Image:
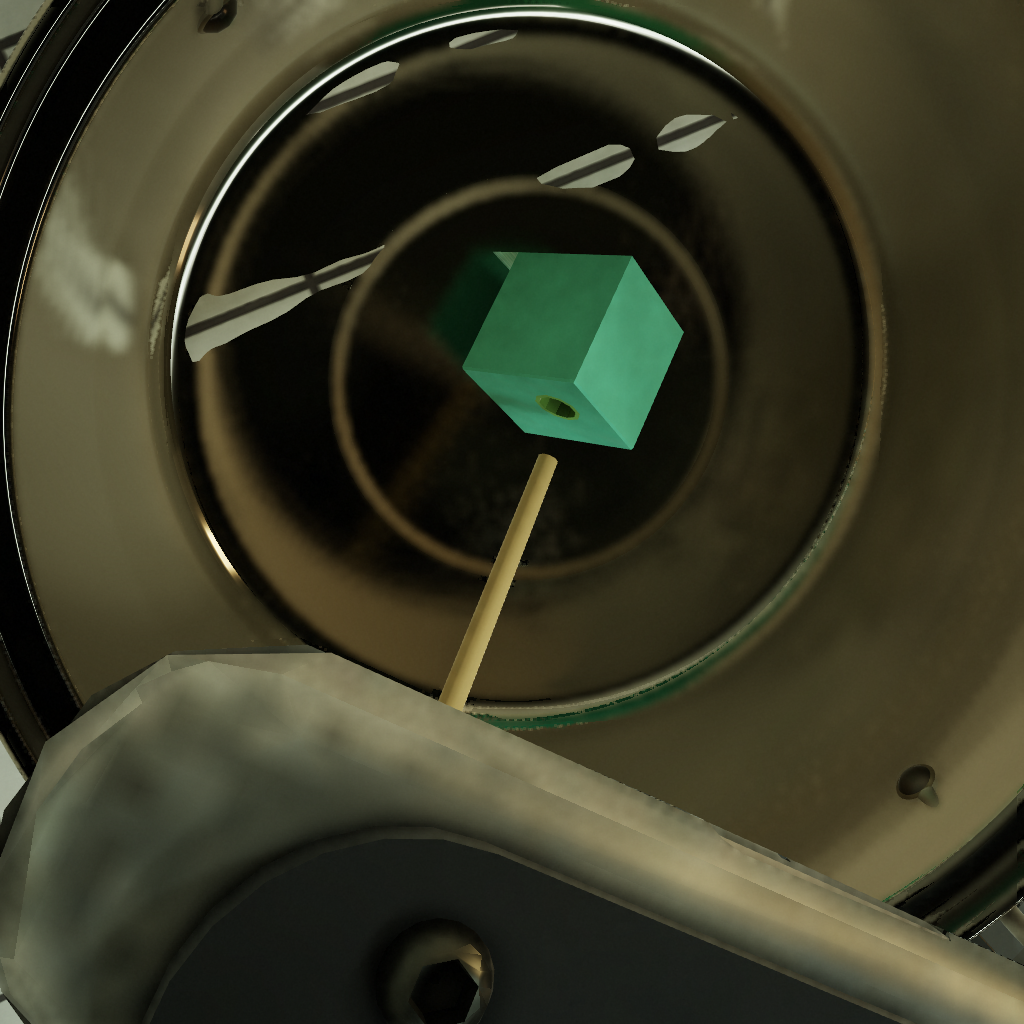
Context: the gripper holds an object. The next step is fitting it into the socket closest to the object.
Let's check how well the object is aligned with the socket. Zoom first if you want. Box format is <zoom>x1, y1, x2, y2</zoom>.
<zoom>440, 360, 660, 580</zoom>
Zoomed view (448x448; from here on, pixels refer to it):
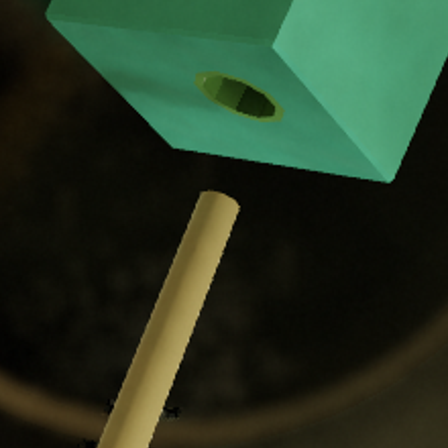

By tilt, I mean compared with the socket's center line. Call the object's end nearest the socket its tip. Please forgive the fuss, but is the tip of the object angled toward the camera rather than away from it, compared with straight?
No

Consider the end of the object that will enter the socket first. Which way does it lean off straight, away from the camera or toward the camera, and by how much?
Away from the camera, 8°

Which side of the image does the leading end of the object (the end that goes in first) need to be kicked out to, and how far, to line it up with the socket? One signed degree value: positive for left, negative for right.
-3°
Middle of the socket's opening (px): [239, 97]
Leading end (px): [219, 202]
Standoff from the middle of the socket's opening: 11.7 mm
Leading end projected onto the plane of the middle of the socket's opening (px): [264, 105]
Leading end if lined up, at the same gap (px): [194, 193]
